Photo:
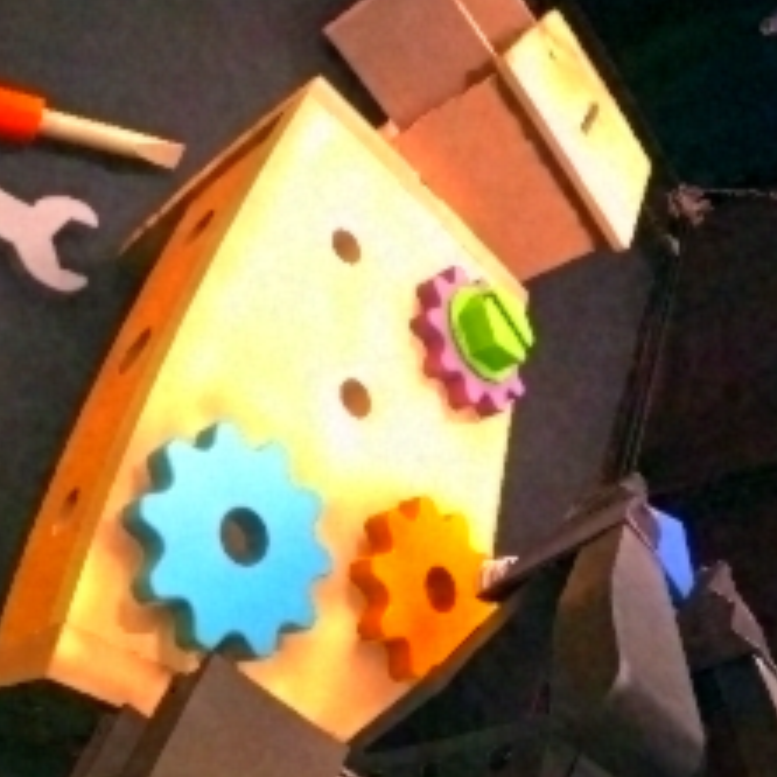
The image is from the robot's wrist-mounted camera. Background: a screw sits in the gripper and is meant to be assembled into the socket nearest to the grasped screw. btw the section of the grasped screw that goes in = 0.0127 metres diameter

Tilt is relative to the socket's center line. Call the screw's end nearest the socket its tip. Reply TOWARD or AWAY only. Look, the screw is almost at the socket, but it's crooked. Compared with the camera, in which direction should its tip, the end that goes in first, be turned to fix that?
TOWARD

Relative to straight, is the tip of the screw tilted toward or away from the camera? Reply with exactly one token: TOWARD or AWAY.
AWAY

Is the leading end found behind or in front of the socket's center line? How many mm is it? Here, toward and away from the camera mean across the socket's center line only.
0.1 mm in front

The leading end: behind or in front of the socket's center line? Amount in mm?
0.1 mm in front
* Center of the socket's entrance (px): x=441, y=589
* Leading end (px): x=486, y=580
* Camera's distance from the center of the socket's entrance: 21.7 cm
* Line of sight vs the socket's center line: 50°
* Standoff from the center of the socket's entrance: 16.1 mm
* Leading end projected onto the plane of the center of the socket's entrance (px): x=441, y=590
